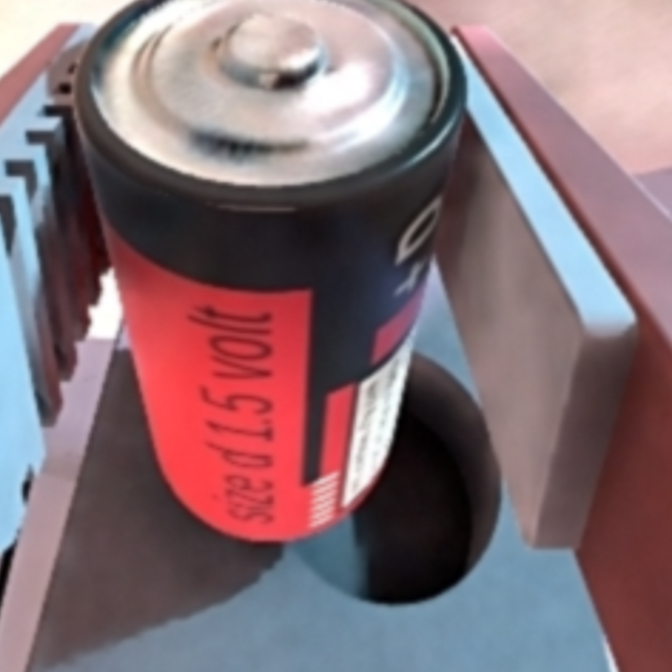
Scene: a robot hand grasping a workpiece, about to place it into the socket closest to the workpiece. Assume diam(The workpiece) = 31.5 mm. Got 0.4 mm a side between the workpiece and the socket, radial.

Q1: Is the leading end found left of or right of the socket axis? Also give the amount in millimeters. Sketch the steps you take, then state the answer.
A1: Leading end at [273, 405], socket at [382, 457]
Gap along the axis ≈ 9.5 mm
Pushed straight in, it lands at [275, 430]
Its miss has a component of 109.7 px left
Scale that way ≈ 7.15 px/mm
Offset = 109.7 / 7.15 = 15.3 mm
=> Left, 15.3 mm
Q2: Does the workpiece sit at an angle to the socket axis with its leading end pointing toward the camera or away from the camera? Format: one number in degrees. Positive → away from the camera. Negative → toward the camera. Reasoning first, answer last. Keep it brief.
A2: If it were straight, the workpiece would be seen about 20° from end-on
It's seen about 26° from end-on
Its back end leans 26 - 20 = 6° away from the camera, so its leading end points toward the camera
=> -6
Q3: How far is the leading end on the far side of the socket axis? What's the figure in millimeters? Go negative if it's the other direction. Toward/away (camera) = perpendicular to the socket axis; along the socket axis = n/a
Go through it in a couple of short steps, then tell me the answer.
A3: Leading end at [273, 405], socket at [382, 457]
Gap along the axis ≈ 9.5 mm
Pushed straight in, it lands at [275, 430]
Its miss has a component of 11.2 px away from the camera
Scale that way ≈ 7.73 px/mm
Offset = 11.2 / 7.73 = 1.4 mm
=> +1.4
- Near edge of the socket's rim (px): [377, 604]
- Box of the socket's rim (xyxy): [267, 344, 501, 604]
